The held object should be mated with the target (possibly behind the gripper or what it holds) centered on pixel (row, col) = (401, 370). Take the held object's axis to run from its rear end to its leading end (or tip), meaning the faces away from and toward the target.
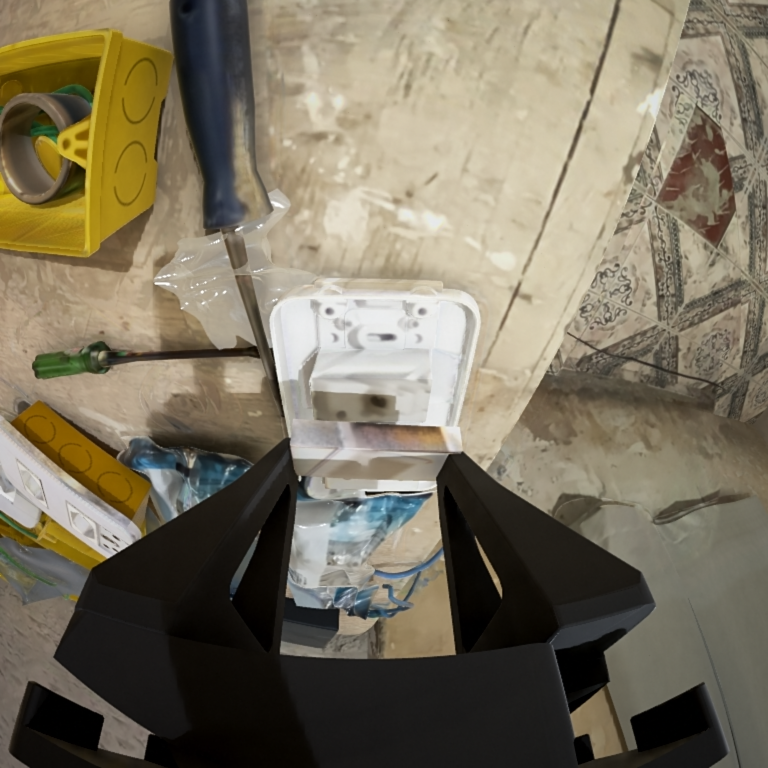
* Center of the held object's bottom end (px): (371, 446)
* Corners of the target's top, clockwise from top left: (308, 376), (433, 379), (426, 423), (313, 421)
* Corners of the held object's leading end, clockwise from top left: (291, 417), (459, 427), (434, 466), (296, 460)
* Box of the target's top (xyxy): [308, 376, 433, 423]
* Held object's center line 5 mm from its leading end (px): (371, 461)
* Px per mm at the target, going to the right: 2.6
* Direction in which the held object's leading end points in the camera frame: [-0.02, -0.81, 0.58]
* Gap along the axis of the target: 34 mm
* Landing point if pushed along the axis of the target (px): (372, 376)

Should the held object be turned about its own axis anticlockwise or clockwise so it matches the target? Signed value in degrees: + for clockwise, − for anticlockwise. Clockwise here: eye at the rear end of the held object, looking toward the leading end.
-5.5

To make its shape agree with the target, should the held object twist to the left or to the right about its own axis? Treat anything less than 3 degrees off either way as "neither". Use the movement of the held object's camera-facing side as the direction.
Left

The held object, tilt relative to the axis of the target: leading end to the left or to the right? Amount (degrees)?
Left, 0.7 degrees

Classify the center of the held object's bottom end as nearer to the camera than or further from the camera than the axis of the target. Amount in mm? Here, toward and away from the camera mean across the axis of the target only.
Nearer, 12 mm

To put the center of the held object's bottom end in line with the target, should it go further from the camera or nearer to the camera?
Further

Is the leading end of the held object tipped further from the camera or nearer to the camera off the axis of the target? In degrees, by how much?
Nearer, 15.1 degrees

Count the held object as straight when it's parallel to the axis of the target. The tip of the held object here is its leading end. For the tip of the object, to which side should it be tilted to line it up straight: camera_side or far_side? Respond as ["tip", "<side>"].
["tip", "far_side"]

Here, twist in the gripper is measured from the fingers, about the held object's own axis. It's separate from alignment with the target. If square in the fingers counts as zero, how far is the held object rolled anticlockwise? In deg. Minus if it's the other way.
-6.3
